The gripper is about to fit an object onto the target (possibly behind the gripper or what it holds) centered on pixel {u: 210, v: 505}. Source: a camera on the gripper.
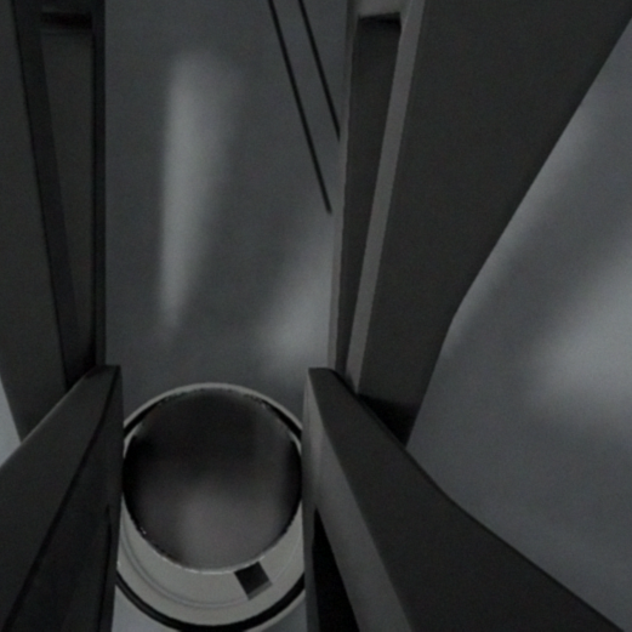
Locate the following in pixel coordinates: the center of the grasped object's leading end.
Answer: (212, 479)
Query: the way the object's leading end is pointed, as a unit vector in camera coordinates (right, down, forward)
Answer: [-0.01, 0.41, 0.91]
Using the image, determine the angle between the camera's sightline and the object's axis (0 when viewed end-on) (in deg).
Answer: 8
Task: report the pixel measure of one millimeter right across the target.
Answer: 8.7
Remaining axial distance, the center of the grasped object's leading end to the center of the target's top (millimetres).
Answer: Can't tell exactly when looking along the axis: probably 0 to 6 mm. A side view would help.
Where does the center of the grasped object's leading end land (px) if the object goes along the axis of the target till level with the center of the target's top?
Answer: (212, 480)
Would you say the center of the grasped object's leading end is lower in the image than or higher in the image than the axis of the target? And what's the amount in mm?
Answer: 3 mm higher
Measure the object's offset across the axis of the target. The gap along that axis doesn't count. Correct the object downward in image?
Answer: Yes
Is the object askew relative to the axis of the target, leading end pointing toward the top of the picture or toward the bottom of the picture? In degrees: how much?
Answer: 5° down
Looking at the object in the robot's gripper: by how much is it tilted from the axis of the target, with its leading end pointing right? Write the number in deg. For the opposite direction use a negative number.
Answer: -1
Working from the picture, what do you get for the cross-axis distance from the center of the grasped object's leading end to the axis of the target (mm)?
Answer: 3
